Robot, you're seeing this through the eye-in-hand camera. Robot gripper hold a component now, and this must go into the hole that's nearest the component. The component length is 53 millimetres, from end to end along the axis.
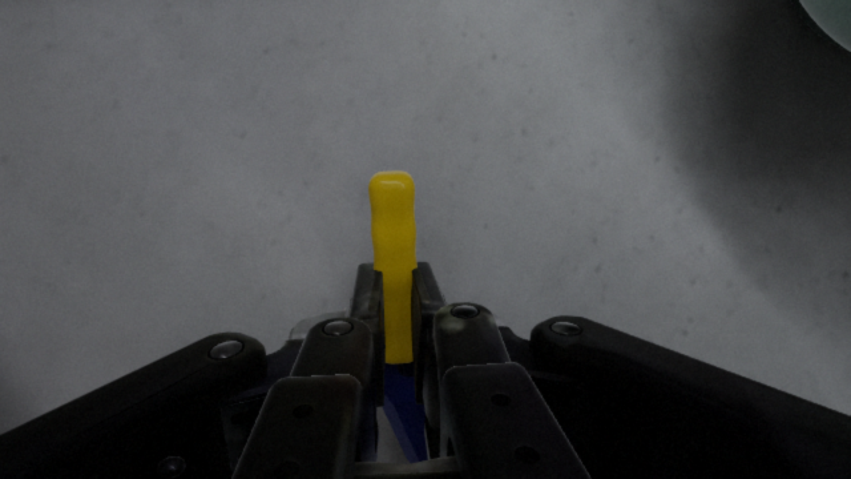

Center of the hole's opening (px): [422, 354]
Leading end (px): [399, 356]
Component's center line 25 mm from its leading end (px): [395, 275]
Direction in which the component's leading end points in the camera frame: [0.03, 0.95, 0.30]
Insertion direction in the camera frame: [0.26, 0.83, 0.49]
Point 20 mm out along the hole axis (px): [402, 300]
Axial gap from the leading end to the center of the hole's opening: 1.5 mm
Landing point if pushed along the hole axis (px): [401, 360]
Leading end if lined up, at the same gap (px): [421, 350]
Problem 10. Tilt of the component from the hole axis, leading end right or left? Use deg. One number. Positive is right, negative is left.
-17
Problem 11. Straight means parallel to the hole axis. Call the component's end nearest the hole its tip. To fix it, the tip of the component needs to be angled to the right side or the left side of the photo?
It needs to be angled to the right side.
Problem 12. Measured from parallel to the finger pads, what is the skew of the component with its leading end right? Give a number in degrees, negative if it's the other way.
1
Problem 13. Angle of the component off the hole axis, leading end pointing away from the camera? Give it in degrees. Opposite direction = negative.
-9
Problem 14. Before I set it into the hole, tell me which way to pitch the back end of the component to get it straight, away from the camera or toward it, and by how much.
Toward the camera by 9°
